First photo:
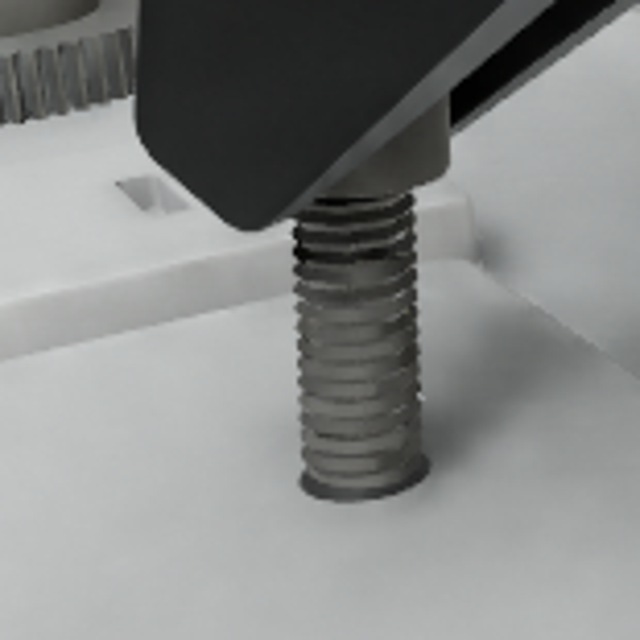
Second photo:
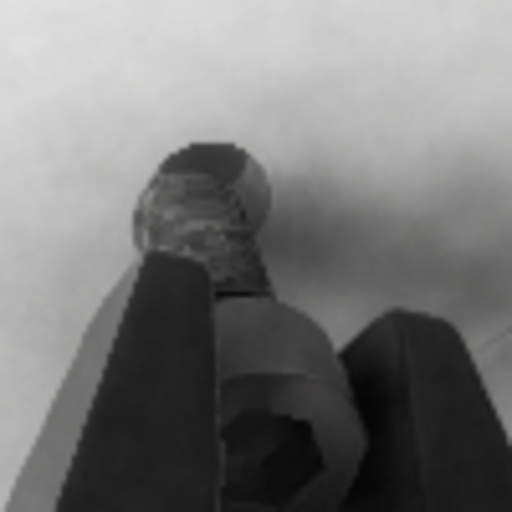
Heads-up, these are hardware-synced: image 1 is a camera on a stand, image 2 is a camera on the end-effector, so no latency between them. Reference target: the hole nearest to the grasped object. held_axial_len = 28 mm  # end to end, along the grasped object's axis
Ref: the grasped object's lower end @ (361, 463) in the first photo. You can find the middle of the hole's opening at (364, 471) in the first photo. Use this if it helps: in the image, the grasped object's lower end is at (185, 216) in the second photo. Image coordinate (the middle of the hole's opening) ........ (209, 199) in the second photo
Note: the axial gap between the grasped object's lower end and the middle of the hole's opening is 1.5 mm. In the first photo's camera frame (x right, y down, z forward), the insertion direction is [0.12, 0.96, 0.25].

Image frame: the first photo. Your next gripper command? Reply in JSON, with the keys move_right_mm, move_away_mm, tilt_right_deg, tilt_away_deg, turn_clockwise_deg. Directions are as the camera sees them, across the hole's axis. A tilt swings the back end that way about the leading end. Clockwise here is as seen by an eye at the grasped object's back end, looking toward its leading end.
{"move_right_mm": 0.1, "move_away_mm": 2.0, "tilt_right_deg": -5, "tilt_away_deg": 0, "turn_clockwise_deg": 0}
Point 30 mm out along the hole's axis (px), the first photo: (307, 43)
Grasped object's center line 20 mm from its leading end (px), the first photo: (351, 175)
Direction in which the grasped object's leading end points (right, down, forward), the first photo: [0.03, 0.97, 0.25]
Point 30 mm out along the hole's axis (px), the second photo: (282, 420)
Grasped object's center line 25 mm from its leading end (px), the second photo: (251, 427)
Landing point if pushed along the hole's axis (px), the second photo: (183, 207)
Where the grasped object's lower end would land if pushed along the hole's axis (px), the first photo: (364, 483)
